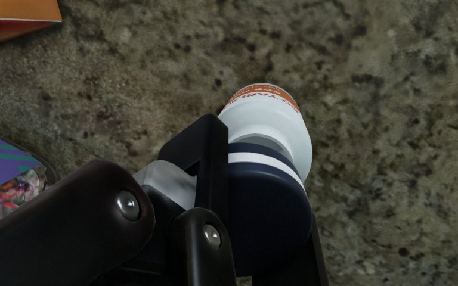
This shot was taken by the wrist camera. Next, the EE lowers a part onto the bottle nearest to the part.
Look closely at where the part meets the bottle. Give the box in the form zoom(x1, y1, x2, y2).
zoom(110, 26, 370, 286)
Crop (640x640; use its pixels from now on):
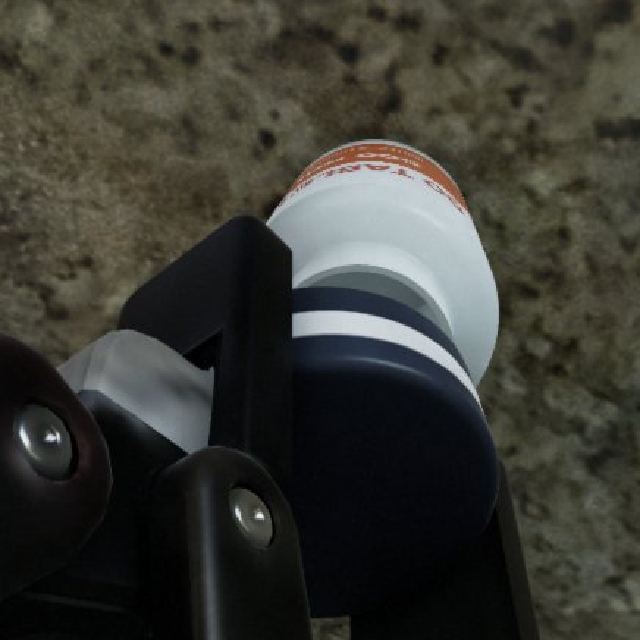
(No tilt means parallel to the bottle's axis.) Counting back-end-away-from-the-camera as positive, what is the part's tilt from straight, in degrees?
16 degrees
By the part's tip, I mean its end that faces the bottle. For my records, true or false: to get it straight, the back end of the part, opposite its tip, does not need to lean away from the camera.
True
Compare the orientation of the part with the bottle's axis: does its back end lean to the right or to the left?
Right
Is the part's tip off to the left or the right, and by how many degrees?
The left, 12°
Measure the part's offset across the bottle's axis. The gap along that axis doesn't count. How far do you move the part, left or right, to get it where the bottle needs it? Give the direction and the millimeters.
5 mm right
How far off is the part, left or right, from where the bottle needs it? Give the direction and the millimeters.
5 mm left
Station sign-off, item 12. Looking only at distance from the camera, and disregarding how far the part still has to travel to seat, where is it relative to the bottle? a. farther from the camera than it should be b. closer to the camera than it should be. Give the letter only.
b
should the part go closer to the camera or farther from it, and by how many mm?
farther from the camera, 5 mm
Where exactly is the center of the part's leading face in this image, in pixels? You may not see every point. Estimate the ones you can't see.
(313, 421)
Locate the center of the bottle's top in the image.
(358, 357)
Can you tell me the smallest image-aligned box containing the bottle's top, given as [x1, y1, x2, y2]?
[264, 264, 454, 444]
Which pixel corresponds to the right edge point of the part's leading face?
(470, 427)
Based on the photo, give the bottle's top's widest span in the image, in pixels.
191 px
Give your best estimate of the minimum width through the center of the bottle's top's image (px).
178 px
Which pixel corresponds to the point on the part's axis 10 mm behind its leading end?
(320, 477)
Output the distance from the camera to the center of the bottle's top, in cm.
16.1 cm
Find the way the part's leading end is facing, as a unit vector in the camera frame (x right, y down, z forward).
[-0.07, -0.53, 0.84]
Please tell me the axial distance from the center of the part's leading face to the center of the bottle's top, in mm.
42 mm
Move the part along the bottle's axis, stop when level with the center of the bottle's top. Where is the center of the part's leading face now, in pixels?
(334, 322)
